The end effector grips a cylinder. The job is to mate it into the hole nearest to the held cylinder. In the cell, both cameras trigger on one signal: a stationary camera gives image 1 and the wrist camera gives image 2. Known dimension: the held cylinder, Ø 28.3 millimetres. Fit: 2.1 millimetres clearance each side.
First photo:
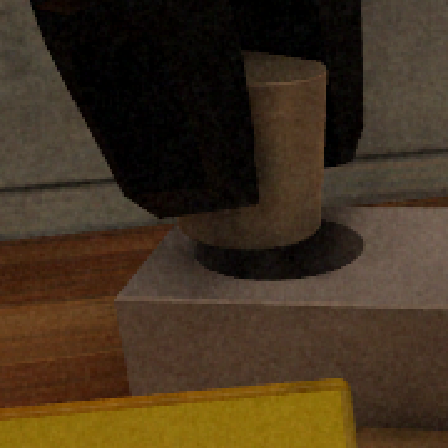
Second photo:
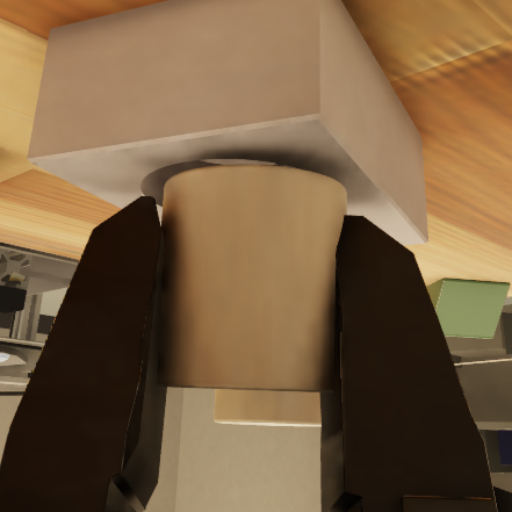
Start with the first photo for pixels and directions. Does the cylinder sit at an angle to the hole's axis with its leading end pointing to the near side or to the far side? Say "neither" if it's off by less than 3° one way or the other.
neither

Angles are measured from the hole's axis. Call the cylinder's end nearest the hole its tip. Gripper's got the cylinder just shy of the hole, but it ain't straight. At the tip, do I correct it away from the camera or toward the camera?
Toward

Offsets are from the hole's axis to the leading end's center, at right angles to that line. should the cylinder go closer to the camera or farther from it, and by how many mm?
closer to the camera, 7.9 mm

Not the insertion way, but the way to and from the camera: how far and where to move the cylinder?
7.9 mm closer to the camera

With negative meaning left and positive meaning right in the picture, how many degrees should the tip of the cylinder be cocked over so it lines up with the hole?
3°

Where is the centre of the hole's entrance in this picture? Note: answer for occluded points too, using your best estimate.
(279, 245)

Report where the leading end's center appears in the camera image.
(249, 222)

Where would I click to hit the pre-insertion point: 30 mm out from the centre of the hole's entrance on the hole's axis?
(270, 79)

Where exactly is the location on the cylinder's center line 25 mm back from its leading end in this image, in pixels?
(247, 90)

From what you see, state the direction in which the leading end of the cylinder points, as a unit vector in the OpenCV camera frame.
[-0.02, 0.84, 0.55]

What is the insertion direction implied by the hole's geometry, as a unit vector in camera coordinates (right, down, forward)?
[0.04, 0.86, 0.52]

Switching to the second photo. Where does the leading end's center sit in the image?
(255, 189)

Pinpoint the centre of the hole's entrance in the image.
(237, 194)

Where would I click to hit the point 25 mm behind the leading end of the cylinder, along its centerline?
(249, 357)

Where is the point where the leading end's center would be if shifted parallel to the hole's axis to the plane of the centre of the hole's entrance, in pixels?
(256, 176)

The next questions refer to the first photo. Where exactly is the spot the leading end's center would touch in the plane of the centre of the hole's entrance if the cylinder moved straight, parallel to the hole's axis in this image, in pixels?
(250, 232)
